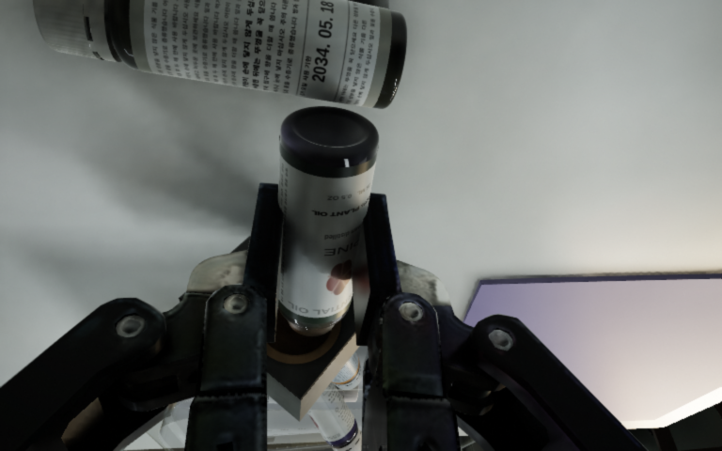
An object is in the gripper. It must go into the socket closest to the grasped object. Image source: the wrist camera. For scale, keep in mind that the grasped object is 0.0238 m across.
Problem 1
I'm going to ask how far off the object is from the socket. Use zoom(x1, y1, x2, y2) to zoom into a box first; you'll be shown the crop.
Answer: zoom(100, 81, 470, 451)
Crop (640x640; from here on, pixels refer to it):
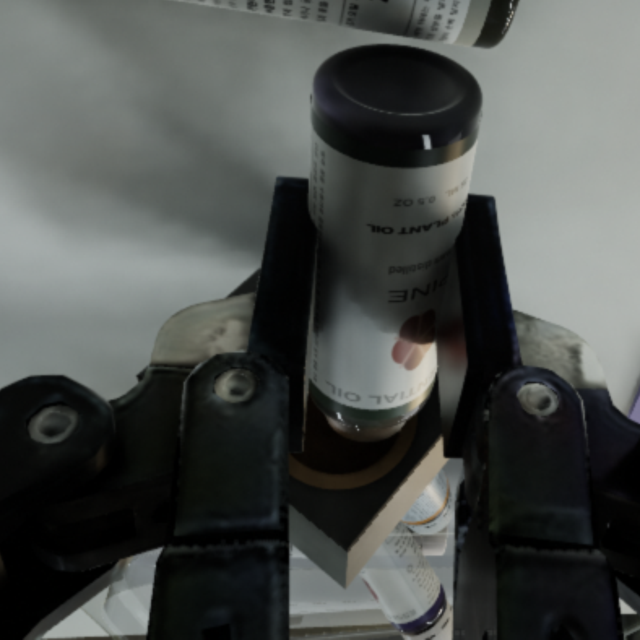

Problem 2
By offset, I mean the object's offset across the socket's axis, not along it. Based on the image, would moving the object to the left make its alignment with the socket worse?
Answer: No

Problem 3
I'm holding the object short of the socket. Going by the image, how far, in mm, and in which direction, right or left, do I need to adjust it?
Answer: 5 mm, left

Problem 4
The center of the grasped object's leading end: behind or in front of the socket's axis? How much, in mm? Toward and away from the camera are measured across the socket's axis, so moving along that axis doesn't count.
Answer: 0 mm

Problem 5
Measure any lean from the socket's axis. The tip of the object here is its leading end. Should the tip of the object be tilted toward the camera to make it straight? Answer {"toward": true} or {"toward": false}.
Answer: {"toward": false}

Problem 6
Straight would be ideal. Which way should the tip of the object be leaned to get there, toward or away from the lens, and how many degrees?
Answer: Away from the lens, 15°
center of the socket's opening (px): (340, 413)
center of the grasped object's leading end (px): (366, 407)
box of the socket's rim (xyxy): [275, 357, 402, 474]
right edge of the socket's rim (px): (403, 415)
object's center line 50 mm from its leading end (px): (388, 197)
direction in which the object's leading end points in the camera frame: [-0.13, 0.76, 0.63]
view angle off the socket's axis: 24°
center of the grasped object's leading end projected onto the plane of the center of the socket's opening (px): (365, 415)
